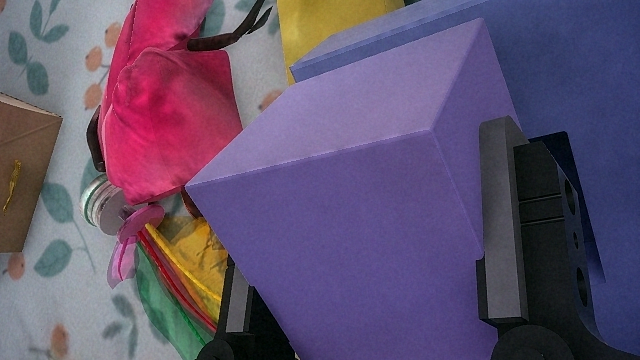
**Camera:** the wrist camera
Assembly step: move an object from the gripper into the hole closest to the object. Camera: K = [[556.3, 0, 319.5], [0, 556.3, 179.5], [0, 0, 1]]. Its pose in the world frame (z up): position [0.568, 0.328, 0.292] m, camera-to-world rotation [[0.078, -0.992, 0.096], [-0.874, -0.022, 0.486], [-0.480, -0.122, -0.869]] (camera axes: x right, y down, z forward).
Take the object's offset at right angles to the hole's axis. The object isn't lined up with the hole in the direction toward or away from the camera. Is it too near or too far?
Too near

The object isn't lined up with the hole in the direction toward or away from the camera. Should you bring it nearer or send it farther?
Farther

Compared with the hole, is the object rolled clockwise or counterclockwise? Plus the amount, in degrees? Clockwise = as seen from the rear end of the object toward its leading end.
counterclockwise, 1°

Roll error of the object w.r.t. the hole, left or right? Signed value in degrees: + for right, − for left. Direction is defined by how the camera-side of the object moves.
-1

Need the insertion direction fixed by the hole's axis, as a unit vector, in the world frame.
[0.57, 0.10, -0.82]

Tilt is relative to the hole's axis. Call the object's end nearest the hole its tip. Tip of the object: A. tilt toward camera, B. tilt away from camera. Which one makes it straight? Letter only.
B

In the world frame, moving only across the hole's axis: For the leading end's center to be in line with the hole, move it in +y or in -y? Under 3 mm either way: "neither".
-y

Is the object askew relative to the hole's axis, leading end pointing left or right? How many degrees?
right, 1°

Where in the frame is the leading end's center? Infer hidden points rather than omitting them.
(416, 145)

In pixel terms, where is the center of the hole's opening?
(494, 227)

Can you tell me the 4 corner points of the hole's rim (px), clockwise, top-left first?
(387, 171), (566, 130), (609, 285), (440, 302)

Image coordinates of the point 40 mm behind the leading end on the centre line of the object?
(366, 242)

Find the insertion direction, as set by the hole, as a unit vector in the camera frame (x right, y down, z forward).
[0.35, -0.47, 0.81]

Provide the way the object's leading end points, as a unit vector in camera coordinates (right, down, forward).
[0.38, -0.54, 0.75]

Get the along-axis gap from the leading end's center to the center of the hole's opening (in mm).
24 mm

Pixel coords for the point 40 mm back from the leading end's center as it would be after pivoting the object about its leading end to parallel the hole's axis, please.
(373, 229)

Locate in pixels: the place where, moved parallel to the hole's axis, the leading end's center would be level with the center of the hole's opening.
(433, 111)
